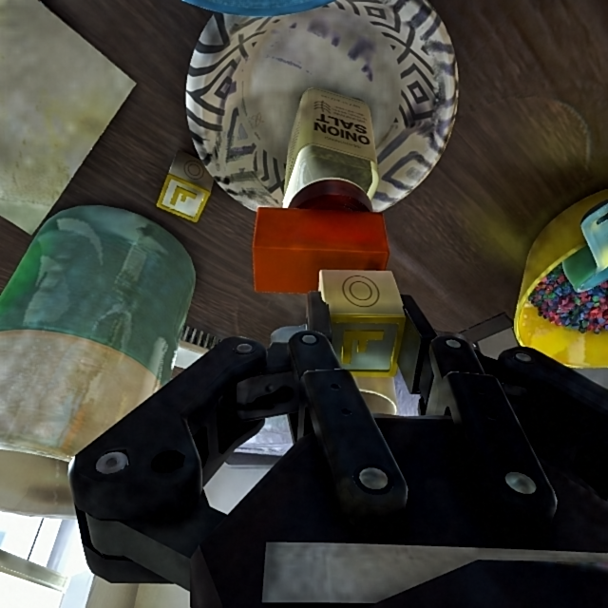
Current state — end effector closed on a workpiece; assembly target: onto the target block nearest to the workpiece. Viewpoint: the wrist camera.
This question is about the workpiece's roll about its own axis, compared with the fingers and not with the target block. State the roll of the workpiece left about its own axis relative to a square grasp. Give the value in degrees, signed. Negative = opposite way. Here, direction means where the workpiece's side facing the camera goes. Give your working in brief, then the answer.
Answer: Across its leading end, its midline runs from (317, 298) to (387, 299)
Square in the fingers, that would run from (317, 297) to (387, 300)
So it's rolled about 1° left
Answer: 1
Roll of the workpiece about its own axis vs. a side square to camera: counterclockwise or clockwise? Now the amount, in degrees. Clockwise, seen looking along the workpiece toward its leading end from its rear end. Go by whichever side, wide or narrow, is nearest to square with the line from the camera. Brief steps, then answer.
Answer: Across its leading end, its midline runs from (317, 298) to (387, 299)
Square to the camera, that would run from (318, 304) to (387, 292)
So it's rolled about 14° clockwise
Answer: Clockwise, 14°
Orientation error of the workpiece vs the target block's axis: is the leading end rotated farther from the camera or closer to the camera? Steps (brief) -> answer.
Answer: If it were straight, the workpiece would be seen about 48° from end-on
It's seen about 36° from end-on
Its rear end leans 48 - 36 = 12° closer to the camera, so its leading end points farther from the camera
Answer: Farther
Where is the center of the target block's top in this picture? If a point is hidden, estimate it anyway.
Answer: (319, 274)
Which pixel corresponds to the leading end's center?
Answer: (352, 298)
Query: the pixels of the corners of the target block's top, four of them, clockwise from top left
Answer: (251, 247), (390, 253), (379, 297), (254, 292)
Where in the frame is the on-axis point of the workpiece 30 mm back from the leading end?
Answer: (361, 346)
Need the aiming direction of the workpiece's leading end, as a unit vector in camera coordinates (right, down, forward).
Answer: [-0.02, -0.59, 0.80]
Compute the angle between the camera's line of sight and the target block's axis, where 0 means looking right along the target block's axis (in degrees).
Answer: 45°
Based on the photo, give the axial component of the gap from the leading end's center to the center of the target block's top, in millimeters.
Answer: 17.3 mm
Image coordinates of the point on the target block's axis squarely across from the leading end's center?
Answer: (319, 302)
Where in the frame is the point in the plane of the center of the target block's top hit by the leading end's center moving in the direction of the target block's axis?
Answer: (350, 269)
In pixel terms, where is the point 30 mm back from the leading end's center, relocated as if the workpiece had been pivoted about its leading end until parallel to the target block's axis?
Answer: (357, 358)
